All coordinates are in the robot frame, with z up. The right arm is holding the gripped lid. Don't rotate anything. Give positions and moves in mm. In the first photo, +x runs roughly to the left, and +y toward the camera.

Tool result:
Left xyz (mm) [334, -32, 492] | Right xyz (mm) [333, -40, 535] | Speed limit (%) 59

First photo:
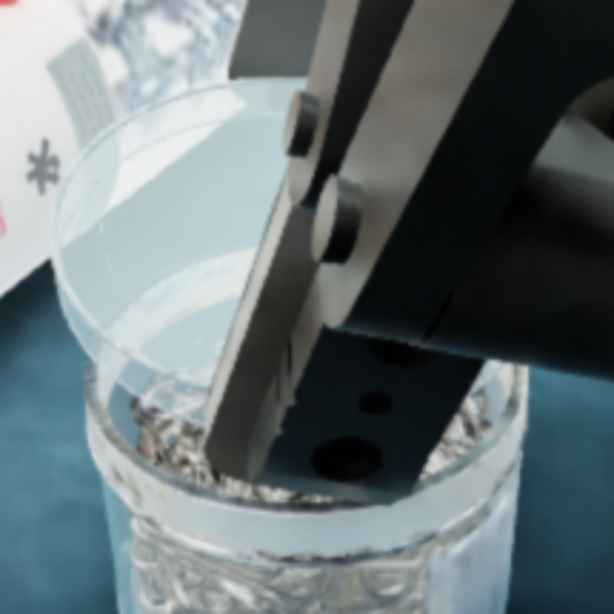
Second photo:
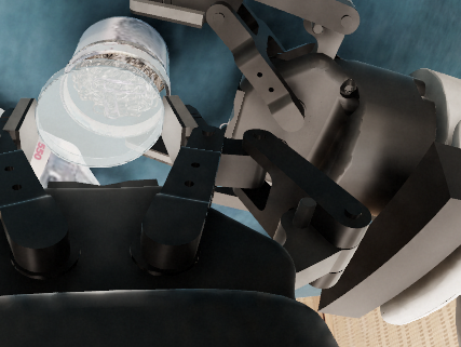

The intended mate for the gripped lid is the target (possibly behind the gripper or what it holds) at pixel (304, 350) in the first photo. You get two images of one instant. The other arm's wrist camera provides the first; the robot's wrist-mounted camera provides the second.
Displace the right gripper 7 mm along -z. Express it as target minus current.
[0, 0, -7]
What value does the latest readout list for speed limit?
59%
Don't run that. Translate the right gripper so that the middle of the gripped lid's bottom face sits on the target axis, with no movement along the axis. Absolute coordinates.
[332, -34, 535]
